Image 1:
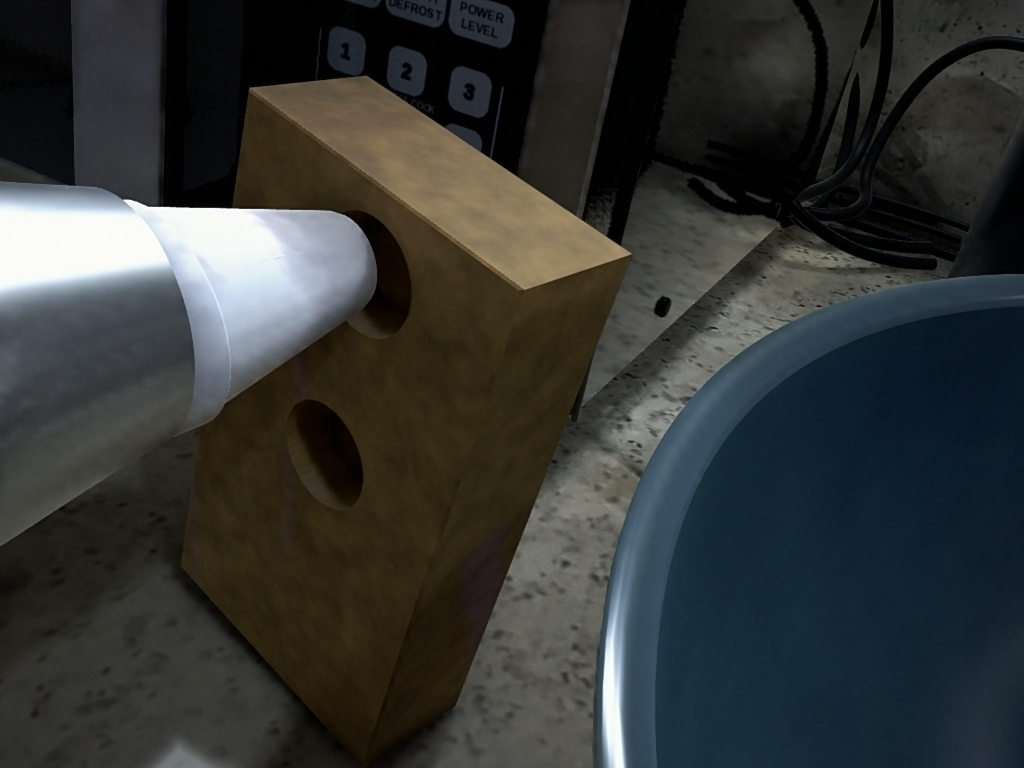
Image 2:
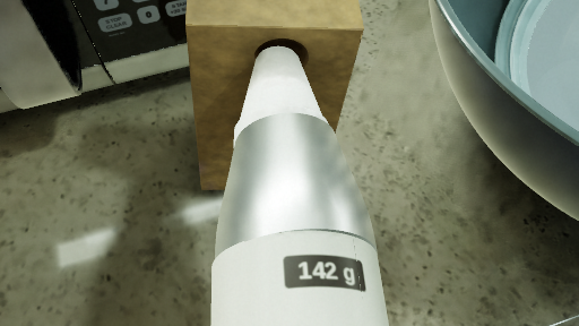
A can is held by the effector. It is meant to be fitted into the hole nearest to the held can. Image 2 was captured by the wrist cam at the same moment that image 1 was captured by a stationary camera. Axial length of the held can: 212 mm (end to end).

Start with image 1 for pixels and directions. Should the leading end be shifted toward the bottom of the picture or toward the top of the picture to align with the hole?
down
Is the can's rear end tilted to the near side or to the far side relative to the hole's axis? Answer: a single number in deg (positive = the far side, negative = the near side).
0
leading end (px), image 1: (351, 260)
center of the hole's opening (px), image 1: (365, 275)
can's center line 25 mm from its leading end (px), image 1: (231, 292)
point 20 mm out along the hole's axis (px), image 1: (273, 300)
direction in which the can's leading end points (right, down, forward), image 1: [0.66, -0.28, 0.70]
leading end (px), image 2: (277, 57)
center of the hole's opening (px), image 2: (281, 58)
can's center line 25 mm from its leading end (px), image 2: (280, 104)
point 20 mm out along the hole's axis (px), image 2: (284, 94)
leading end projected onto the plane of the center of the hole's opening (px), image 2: (276, 54)
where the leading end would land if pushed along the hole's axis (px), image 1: (360, 258)
